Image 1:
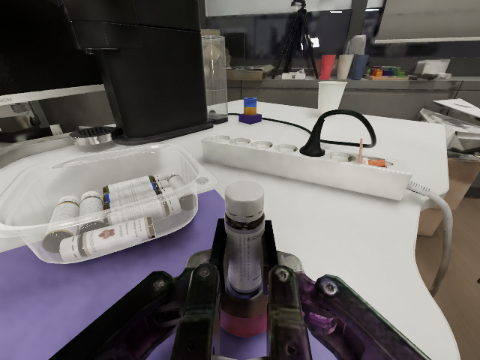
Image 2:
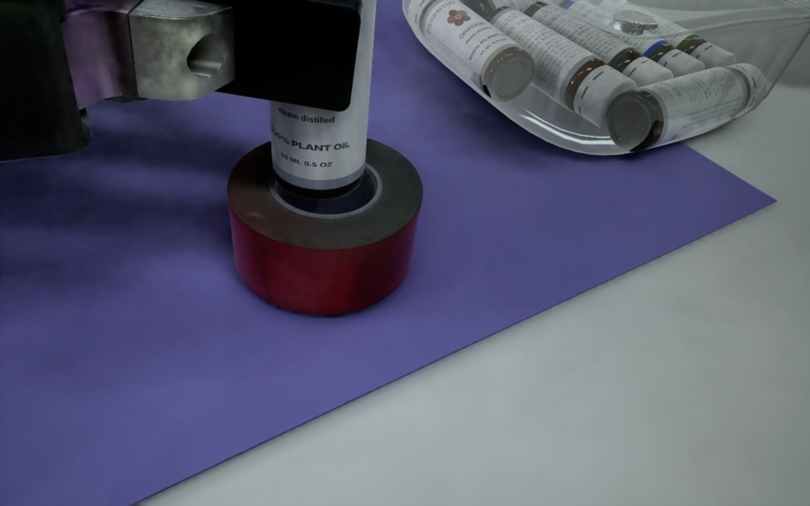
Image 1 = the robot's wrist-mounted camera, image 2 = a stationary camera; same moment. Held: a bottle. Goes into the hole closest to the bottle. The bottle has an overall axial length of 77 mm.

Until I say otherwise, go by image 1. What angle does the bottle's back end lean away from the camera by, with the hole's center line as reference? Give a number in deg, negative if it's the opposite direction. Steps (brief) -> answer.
If it were straight, the bottle would be seen about 34° from end-on
It's seen about 34° from end-on
Its back end leans 34 - 34 = 0°
=> 0
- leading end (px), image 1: (245, 280)
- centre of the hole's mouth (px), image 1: (245, 280)
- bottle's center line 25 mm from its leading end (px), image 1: (245, 256)
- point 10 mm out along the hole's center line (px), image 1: (245, 271)
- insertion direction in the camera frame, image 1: [0.01, 0.87, 0.49]
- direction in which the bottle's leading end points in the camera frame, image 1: [0.02, 0.87, 0.49]
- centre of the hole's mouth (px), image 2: (325, 182)
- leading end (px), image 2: (319, 175)
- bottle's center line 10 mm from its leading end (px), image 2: (319, 142)
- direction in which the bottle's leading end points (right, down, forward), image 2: [-0.11, 0.73, 0.67]
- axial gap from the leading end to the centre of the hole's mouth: 2.4 mm
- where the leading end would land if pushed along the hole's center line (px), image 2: (319, 182)
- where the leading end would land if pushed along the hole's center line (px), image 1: (245, 282)
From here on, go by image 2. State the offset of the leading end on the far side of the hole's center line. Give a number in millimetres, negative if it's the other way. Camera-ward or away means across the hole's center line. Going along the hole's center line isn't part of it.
0.0
